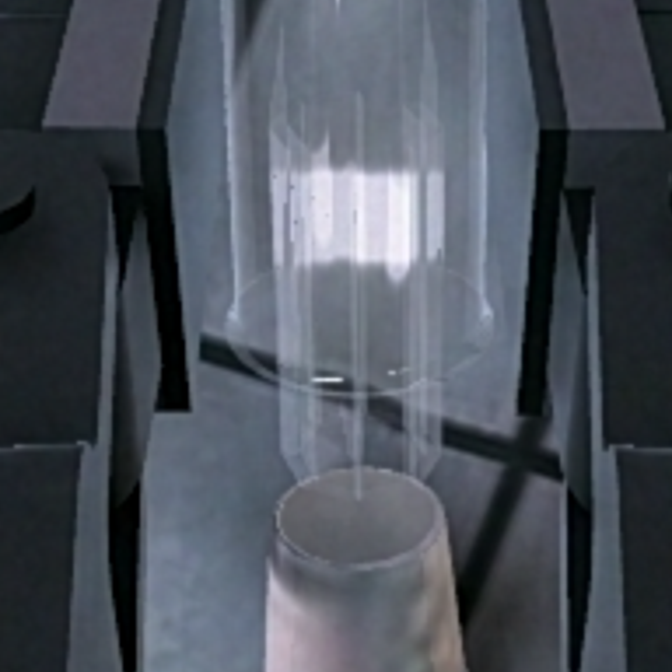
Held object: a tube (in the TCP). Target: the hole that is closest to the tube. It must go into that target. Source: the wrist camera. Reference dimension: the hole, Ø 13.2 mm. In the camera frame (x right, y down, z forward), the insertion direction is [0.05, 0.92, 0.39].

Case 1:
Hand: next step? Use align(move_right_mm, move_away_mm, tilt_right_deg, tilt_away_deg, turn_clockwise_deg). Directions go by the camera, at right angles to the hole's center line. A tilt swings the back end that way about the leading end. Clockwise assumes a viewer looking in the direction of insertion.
align(-0.6, 3.6, -1, 2, 0)
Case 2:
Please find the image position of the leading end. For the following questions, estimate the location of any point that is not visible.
(361, 453)
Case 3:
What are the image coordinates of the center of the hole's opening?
(357, 514)
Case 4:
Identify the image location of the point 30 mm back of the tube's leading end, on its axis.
(356, 117)
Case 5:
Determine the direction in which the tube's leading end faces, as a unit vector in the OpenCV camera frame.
[0.02, 0.91, 0.42]
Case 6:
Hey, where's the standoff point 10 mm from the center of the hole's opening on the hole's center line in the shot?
(352, 414)
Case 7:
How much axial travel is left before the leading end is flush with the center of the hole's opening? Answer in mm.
8.5 mm
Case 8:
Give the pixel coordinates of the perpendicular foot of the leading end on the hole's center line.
(353, 428)
